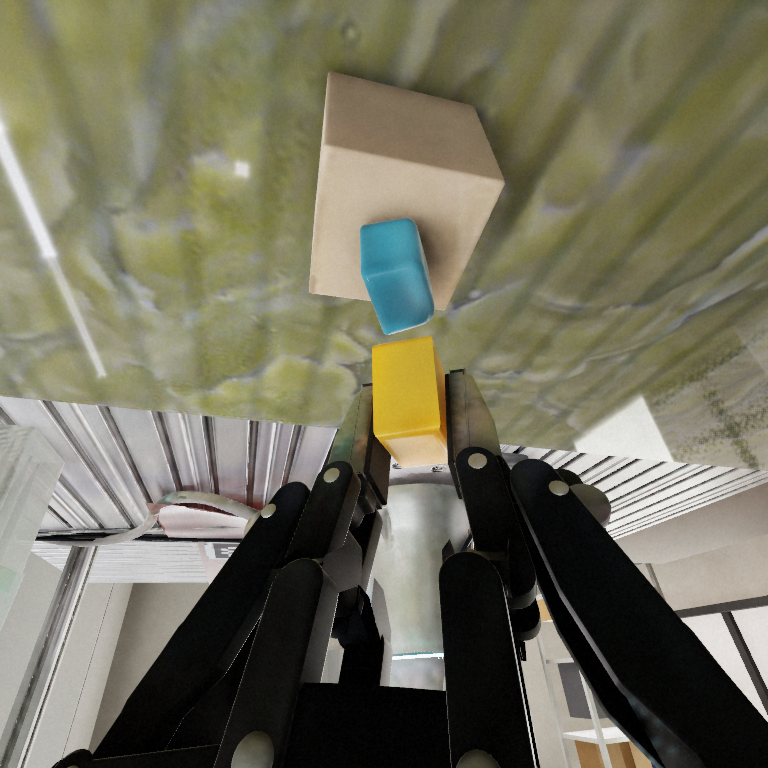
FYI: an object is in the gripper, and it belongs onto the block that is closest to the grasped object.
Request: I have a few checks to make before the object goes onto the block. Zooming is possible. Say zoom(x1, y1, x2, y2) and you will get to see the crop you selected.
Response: zoom(270, 240, 520, 490)
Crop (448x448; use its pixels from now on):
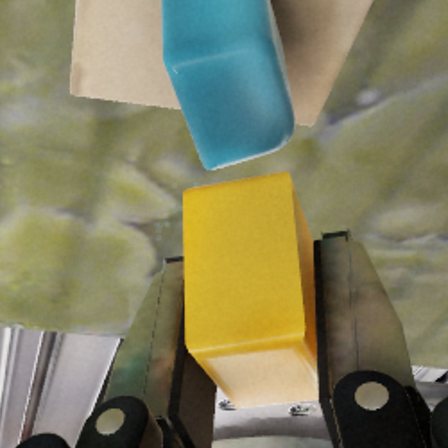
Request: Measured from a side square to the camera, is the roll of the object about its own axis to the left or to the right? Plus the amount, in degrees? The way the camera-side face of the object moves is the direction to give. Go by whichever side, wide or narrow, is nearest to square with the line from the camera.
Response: 11° left
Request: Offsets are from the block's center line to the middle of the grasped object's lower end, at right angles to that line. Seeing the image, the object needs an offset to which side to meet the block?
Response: The left
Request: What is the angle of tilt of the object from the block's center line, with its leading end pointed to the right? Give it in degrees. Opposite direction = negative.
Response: +2
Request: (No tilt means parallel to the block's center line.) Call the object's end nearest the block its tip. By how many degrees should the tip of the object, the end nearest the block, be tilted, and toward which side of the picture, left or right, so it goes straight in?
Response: 2° to the left
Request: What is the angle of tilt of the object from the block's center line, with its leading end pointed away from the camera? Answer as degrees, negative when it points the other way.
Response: -7
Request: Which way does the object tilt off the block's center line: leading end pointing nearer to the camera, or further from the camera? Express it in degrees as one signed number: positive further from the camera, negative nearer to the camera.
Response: -7
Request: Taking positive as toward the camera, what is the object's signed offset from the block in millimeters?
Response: -12.2 mm
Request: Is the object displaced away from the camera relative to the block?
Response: Yes
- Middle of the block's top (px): (236, 115)
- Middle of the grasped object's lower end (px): (254, 222)
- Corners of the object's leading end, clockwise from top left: (178, 186), (288, 165), (318, 252), (227, 266)
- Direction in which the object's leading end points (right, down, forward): [-0.03, -0.89, 0.46]
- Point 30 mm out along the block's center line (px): (250, 243)
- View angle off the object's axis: 60°
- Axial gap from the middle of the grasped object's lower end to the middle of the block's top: 16.3 mm
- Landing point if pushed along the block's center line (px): (246, 158)
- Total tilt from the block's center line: 8°
